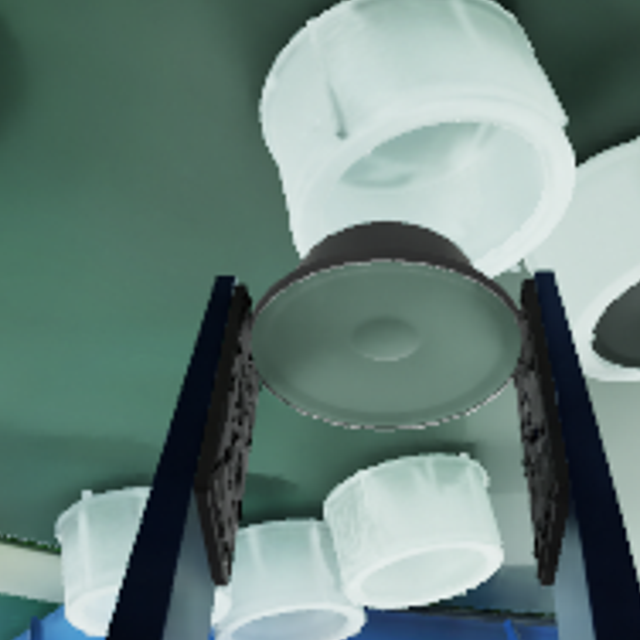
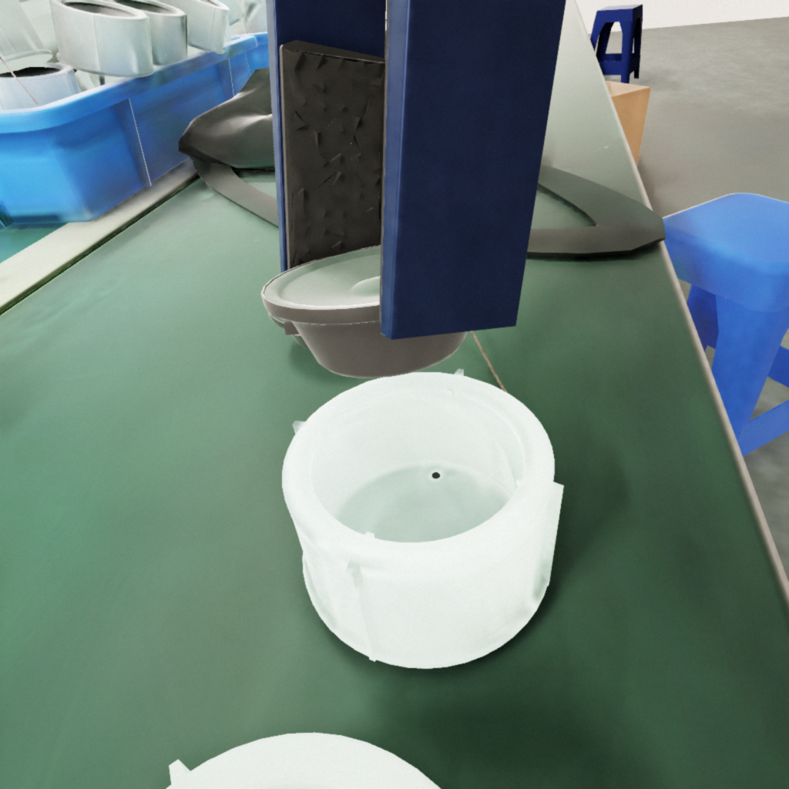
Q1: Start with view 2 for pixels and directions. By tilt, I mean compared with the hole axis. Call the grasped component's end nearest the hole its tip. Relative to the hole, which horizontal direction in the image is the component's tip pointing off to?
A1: Right
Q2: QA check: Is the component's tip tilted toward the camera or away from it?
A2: The tip is tilted 12.0° toward the camera.
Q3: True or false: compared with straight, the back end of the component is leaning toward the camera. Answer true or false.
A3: false
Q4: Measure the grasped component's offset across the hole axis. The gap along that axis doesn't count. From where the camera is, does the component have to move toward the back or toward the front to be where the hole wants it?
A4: front
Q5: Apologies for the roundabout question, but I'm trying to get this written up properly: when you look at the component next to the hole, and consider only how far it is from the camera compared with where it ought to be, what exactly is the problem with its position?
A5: It's too far from the camera
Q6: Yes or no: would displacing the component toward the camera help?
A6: Yes
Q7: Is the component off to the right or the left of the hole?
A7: It's off to the left.
